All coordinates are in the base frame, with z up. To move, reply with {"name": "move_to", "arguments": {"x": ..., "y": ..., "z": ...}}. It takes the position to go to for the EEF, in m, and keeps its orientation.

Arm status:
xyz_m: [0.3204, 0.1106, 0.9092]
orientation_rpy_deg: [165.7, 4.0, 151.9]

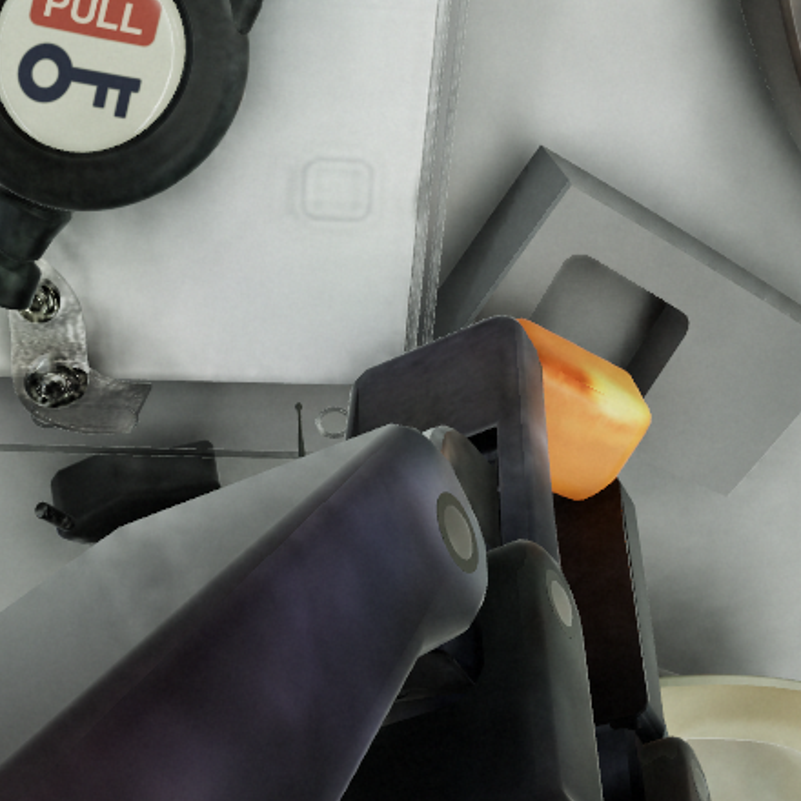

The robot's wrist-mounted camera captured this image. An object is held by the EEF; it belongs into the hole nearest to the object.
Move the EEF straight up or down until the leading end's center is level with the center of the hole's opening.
{"name": "move_to", "arguments": {"x": 0.3204, "y": 0.1106, "z": 0.9044}}
